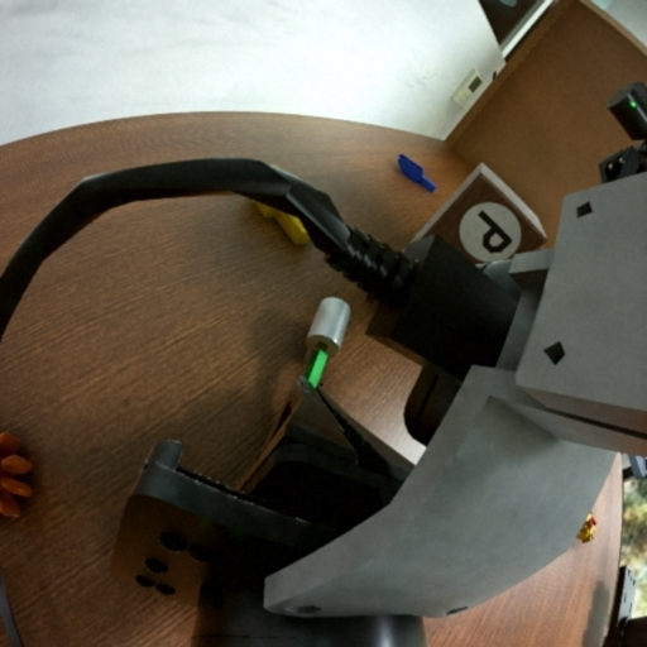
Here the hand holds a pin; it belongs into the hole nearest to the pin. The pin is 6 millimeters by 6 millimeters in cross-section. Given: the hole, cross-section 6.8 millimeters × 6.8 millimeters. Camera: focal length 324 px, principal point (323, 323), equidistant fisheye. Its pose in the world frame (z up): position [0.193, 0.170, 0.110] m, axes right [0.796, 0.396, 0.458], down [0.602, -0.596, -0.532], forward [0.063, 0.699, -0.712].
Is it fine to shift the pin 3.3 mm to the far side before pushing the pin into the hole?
Not yet. That move goes the wrong way. Swing the pin's tail end 5° to the near side, pivoting on its leading end. Roll it 17° counterclockwise, as seen from its tail end. Move the pin 3.3 mm to the near side. Then slide it straight in.
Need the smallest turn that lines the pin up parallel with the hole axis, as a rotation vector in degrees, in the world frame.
[-5, -1, 0]
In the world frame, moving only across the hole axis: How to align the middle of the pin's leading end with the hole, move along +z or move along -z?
+z
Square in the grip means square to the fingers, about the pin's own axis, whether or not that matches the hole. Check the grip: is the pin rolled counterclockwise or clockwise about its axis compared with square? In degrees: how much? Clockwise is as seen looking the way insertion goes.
Unclear from this view: somewhere between 35° clockwise and 6° counterclockwise. A closer look or another angle would help.
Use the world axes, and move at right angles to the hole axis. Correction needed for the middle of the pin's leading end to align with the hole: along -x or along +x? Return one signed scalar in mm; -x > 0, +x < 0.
+1.1
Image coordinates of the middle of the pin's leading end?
(321, 350)
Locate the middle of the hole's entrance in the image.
(322, 346)
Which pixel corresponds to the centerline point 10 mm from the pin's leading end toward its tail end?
(315, 365)
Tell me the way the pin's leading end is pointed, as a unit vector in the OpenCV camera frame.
[0.29, -0.74, 0.61]
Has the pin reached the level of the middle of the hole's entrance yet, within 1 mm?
yes
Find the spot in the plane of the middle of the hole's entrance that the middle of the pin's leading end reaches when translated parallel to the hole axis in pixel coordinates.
(321, 350)
